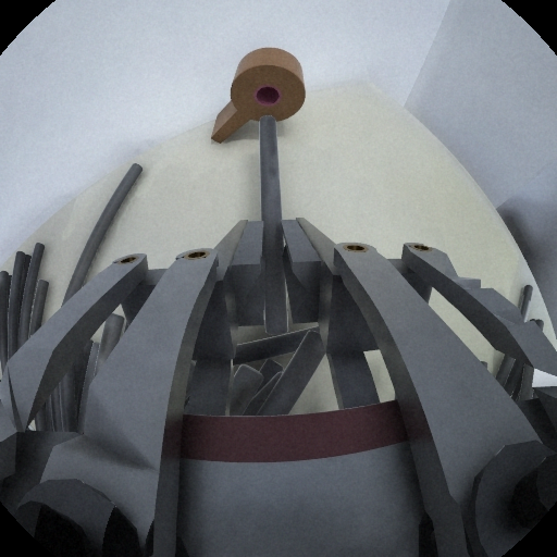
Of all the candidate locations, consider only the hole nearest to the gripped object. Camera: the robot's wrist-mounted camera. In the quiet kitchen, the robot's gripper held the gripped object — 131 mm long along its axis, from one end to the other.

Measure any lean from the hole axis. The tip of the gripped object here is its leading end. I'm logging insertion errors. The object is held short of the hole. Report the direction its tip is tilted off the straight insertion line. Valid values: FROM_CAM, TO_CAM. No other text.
TO_CAM

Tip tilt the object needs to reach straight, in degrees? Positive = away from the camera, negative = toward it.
+6°

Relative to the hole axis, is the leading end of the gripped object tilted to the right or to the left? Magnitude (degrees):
Left, 4°

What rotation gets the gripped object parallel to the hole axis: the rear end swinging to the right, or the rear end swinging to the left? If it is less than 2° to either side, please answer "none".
Left

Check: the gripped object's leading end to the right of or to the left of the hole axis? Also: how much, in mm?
Right, 1.1 mm

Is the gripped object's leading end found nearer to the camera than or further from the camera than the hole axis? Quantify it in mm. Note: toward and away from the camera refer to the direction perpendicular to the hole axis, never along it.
Further, 7.3 mm

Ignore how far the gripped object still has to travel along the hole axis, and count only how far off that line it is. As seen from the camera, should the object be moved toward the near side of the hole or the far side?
near

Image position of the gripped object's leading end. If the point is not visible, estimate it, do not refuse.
(267, 119)

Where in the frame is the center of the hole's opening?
(267, 95)

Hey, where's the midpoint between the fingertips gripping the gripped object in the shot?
(272, 239)

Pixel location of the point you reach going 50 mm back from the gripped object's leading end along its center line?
(270, 181)

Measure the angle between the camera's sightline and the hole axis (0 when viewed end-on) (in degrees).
32°

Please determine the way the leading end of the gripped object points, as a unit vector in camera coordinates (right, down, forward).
[-0.05, -0.99, 0.15]

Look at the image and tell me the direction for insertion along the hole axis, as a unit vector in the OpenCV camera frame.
[0.01, -0.96, 0.27]

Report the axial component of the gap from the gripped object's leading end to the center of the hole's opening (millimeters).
19.8 mm

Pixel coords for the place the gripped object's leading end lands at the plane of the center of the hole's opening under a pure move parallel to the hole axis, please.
(268, 104)

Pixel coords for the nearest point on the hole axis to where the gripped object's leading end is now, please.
(266, 111)
